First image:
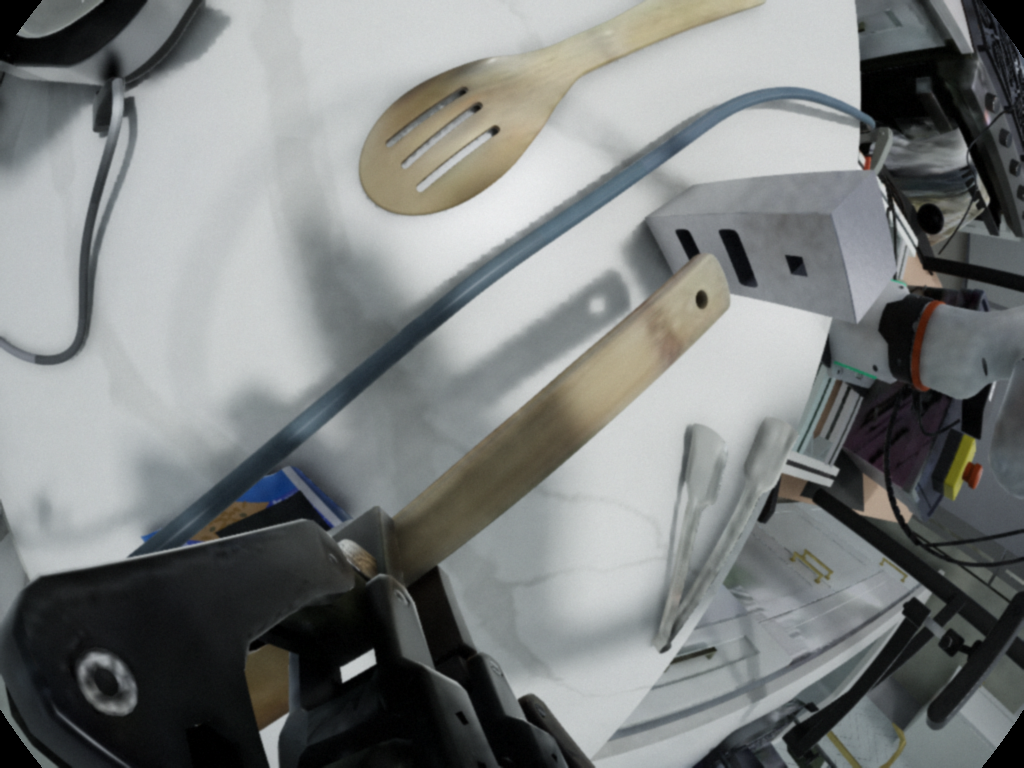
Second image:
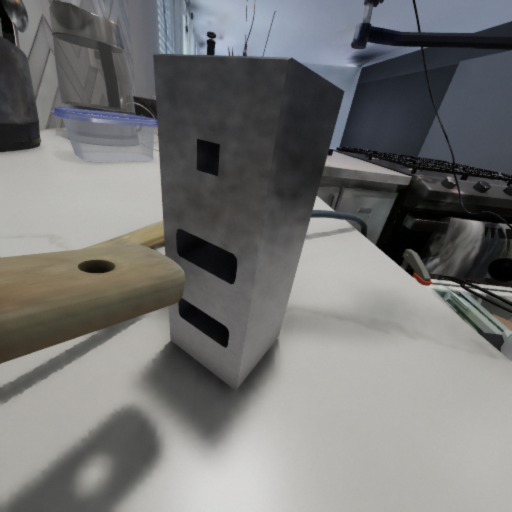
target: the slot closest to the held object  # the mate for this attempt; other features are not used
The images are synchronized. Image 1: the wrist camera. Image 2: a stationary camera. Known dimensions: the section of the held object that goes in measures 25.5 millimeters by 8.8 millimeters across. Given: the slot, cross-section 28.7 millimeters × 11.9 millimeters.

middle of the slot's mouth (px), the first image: [738, 258]
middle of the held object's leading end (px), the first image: [718, 275]
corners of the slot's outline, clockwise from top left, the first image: [717, 229], [736, 229], [759, 288], [740, 285]
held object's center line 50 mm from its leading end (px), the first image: [644, 344]
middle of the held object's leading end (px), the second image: [167, 267]
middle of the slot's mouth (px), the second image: [204, 255]
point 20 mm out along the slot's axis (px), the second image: [154, 279]
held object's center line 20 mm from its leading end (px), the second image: [93, 283]
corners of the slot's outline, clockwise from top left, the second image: [175, 226], [238, 256], [234, 286], [176, 254]
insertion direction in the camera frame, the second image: [0.55, -0.35, 0.76]
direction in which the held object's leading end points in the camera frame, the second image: [0.56, -0.14, 0.82]
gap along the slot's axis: 15 mm
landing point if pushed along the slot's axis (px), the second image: [202, 251]
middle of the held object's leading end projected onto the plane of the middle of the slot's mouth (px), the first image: [740, 257]
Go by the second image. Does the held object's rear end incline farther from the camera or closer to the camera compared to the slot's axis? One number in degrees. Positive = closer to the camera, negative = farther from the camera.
5
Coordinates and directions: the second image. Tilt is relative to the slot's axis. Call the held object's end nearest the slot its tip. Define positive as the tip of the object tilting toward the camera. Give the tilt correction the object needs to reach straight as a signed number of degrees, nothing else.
5
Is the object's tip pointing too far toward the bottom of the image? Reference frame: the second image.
Yes
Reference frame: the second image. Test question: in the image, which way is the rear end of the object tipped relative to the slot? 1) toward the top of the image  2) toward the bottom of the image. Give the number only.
1
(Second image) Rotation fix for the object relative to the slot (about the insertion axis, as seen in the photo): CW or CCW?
CW
